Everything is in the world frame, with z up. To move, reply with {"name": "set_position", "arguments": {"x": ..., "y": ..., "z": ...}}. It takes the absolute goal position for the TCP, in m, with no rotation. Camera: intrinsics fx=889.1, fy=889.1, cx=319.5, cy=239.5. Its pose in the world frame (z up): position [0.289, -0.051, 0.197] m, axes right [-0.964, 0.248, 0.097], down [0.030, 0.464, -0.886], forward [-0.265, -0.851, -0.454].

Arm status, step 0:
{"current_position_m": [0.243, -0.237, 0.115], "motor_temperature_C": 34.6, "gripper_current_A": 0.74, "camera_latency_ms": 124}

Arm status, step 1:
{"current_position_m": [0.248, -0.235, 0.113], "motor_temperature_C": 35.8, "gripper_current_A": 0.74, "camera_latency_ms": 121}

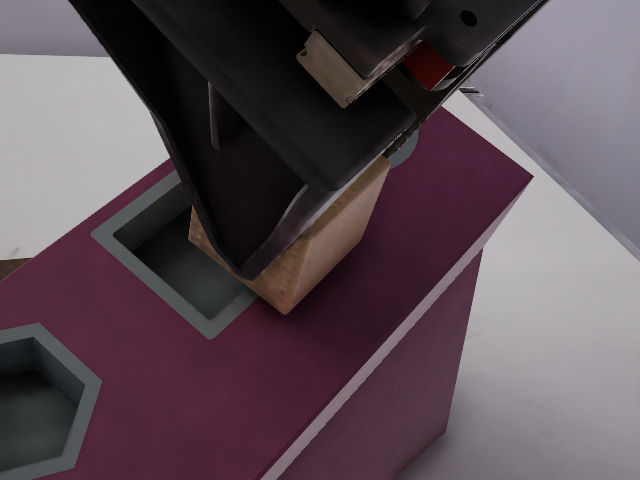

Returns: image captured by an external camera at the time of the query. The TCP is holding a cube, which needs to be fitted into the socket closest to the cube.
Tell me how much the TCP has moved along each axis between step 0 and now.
[0.005, 0.002, -0.002]

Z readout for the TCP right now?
0.113

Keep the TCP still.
{"name": "set_position", "arguments": {"x": 0.248, "y": -0.235, "z": 0.113}}

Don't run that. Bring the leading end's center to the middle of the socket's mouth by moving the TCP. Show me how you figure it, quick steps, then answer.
Now at [0.248, -0.235, 0.113]
Move by [0.016, -0.002, 0.000]
x: 0.248 + 0.016 = 0.264
y: -0.235 - 0.002 = -0.237
z: 0.113 + 0.000 = 0.113
Answer: {"name": "set_position", "arguments": {"x": 0.264, "y": -0.237, "z": 0.113}}
